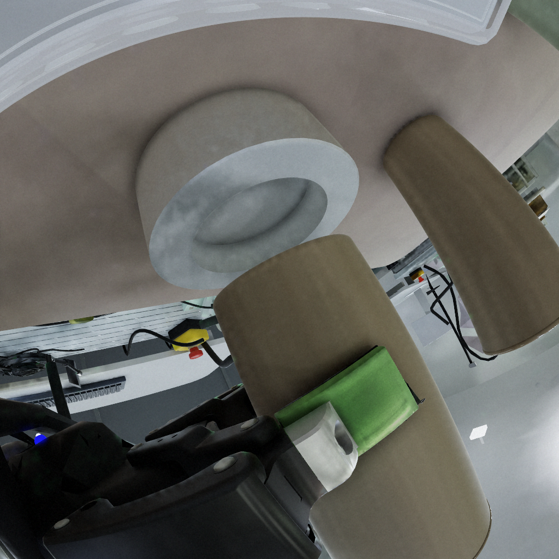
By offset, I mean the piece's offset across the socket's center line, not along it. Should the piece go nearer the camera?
No
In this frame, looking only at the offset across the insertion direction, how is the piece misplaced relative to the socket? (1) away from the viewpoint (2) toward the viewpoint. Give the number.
2
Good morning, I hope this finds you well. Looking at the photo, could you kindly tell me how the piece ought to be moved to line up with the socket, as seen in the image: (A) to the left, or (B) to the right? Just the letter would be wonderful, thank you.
B
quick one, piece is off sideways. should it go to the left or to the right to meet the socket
to the right
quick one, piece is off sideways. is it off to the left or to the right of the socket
to the left
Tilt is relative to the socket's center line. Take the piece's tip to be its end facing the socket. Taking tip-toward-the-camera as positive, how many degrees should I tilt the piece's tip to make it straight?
-9.8 degrees
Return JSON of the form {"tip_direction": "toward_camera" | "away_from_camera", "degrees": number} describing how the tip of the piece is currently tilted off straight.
{"tip_direction": "toward_camera", "degrees": 9.8}
